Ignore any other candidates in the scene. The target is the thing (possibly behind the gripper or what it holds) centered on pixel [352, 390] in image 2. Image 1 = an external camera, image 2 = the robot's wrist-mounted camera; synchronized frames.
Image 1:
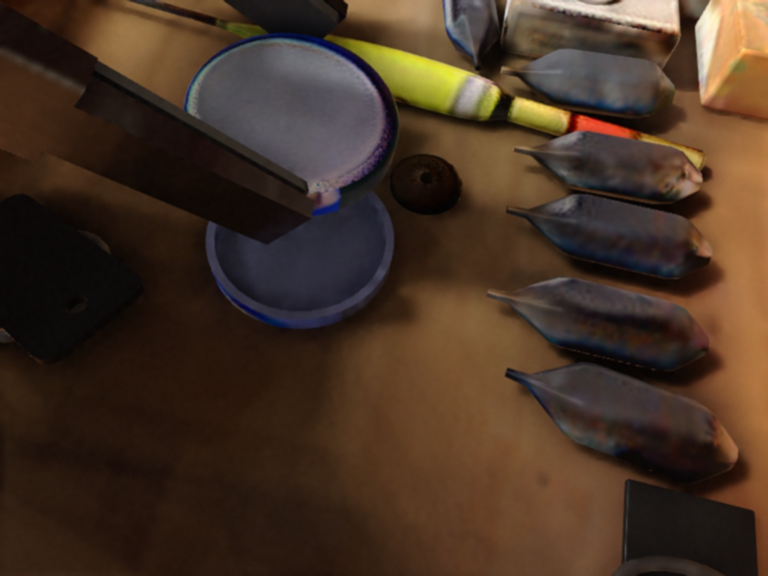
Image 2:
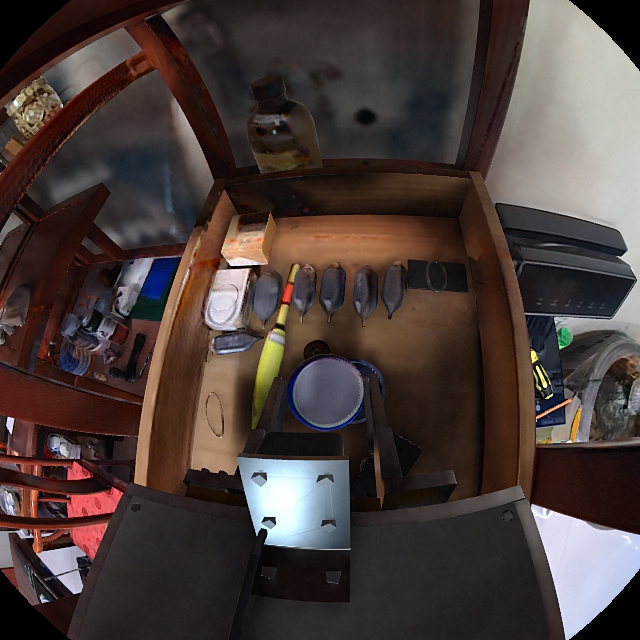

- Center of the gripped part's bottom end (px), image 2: (326, 392)
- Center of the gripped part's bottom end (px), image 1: (293, 128)
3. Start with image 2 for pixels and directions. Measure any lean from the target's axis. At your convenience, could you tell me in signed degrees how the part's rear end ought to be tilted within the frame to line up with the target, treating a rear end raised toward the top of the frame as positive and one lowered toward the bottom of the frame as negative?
-5°
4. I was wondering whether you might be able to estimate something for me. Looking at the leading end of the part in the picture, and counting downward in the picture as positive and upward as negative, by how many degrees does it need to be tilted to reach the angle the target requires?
-5°
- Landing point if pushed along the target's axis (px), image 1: (296, 184)
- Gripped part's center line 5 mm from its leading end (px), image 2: (325, 390)
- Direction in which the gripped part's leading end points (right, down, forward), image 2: [0.11, 0.46, 0.88]
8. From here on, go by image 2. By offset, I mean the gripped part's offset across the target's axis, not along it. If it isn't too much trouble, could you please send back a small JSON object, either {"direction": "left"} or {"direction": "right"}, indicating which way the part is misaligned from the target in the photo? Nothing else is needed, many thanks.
{"direction": "left"}
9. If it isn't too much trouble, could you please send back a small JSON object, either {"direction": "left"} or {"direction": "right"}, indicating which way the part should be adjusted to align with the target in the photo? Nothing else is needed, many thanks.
{"direction": "right"}
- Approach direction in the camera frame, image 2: [0.15, 0.38, 0.91]
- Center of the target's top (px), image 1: (301, 235)
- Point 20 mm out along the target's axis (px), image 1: (298, 182)
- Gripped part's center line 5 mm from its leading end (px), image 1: (294, 113)
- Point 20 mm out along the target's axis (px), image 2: (350, 385)
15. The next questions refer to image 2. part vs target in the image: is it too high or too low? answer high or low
low
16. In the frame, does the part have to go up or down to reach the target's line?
It has to go up in the frame.
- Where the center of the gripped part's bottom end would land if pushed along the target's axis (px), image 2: (329, 396)
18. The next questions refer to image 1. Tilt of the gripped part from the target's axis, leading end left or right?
Left
